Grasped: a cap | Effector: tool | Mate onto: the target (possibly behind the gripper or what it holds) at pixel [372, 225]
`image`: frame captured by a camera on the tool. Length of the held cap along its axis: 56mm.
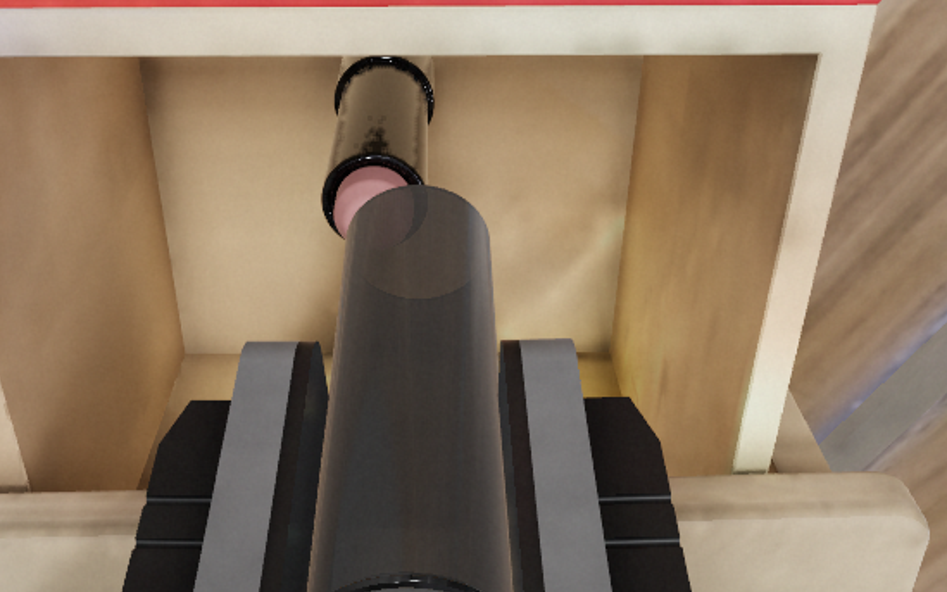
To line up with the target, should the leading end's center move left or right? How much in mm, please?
Left, 6.2 mm
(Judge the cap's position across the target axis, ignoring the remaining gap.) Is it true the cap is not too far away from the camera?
Yes
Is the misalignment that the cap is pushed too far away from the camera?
No
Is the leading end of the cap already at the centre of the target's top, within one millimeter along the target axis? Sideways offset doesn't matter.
No
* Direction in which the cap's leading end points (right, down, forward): [0.01, -0.63, 0.78]
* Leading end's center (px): (417, 245)
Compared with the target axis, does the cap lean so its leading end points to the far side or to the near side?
Near side
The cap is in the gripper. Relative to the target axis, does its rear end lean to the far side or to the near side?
Far side
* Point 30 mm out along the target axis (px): (362, 347)
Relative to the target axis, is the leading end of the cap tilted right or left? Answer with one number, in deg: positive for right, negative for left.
1
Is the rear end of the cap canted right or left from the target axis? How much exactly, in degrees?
Left, 1°
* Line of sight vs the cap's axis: 37°
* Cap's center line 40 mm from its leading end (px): (411, 491)
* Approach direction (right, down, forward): [-0.01, -0.53, 0.85]
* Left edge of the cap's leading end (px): (345, 241)
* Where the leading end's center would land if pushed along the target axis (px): (417, 197)
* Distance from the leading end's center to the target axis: 7.9 mm
